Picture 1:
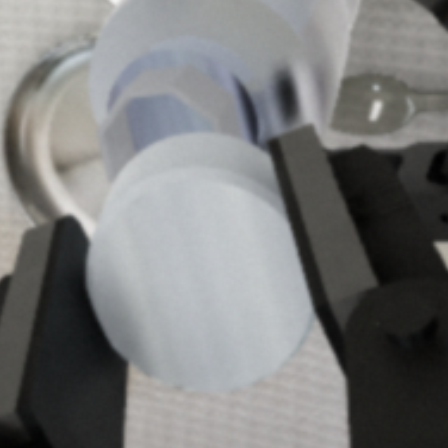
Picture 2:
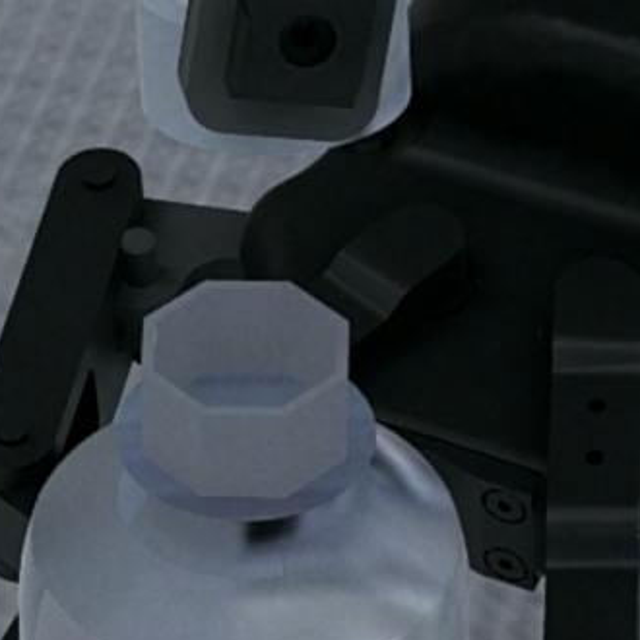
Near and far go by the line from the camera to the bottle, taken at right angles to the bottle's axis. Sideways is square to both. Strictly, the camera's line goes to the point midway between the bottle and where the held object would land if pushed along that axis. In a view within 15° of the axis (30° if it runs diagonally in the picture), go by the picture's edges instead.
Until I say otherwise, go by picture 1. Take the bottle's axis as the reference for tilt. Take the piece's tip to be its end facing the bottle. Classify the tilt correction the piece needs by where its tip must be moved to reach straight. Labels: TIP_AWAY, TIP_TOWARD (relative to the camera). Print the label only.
TIP_TOWARD
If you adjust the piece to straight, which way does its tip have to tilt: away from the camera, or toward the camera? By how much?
Toward the camera, 11 degrees
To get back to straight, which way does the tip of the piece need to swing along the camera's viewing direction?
Toward the camera
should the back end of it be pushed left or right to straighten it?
left
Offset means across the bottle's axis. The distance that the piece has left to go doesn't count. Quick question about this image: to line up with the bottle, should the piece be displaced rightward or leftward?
It should be displaced leftward.
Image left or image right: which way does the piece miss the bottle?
Image right
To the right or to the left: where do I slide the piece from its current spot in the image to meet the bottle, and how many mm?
To the left, 12.8 mm
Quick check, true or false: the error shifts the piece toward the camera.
True
